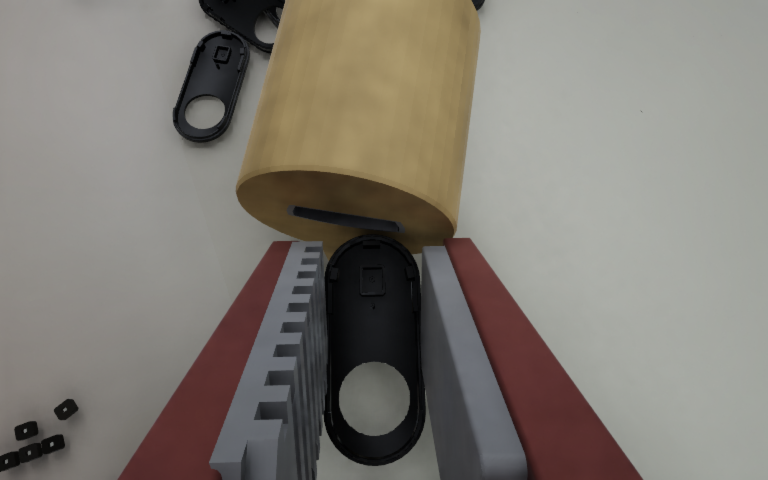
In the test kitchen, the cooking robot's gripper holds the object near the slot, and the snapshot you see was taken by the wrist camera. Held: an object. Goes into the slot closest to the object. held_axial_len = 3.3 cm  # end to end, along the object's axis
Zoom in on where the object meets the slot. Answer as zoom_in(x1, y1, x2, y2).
zoom_in(130, 60, 550, 480)
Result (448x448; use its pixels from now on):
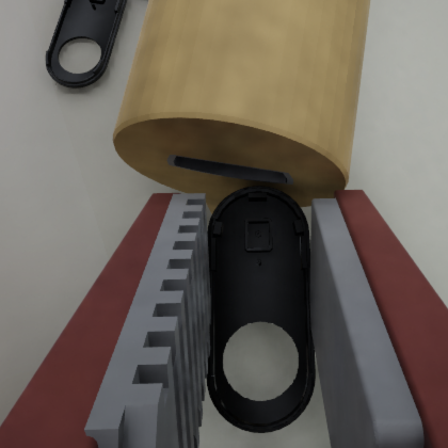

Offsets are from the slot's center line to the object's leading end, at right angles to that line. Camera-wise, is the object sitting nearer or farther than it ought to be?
farther

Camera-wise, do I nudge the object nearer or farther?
nearer
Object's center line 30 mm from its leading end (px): (261,410)
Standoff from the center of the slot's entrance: 0 mm

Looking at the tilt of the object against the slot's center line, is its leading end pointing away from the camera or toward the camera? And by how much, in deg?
Toward, 2.4 degrees

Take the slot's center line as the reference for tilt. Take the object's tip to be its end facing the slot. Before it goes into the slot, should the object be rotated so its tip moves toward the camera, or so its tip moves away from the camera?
It should be rotated so its tip moves away from the camera.
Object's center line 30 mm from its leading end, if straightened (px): (218,408)
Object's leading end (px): (257,185)
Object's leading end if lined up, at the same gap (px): (229,172)
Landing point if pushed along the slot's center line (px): (257,184)

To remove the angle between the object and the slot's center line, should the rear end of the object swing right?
No

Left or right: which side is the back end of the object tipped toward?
Right
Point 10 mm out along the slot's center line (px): (216,241)
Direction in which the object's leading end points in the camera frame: [-0.02, -0.97, 0.26]
